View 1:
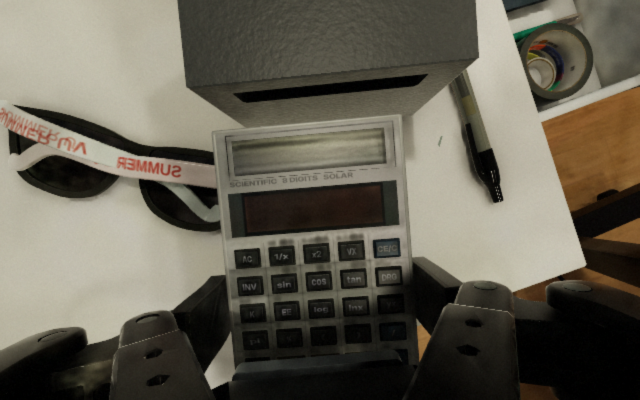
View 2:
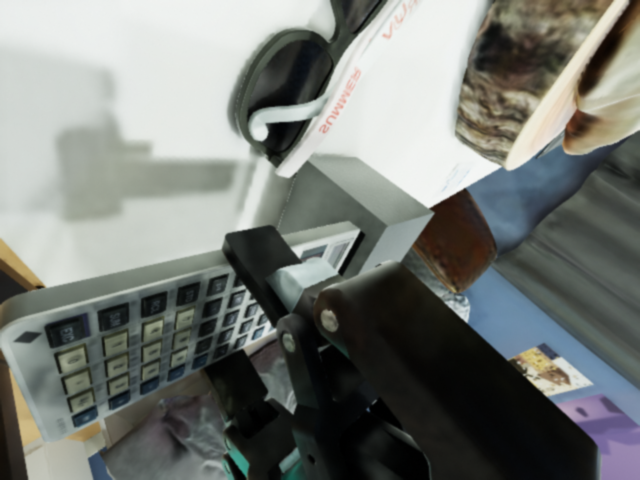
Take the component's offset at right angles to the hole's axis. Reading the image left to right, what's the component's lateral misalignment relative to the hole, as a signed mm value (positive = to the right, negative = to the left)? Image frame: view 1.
-10 mm
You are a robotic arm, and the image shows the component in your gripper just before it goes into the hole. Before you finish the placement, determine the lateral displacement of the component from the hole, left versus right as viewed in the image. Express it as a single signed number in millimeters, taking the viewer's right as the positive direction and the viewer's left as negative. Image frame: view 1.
-10 mm
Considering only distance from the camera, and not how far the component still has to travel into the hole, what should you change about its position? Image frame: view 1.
Move it farther from the camera
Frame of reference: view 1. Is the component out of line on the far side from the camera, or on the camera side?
On the camera side, 4 mm.
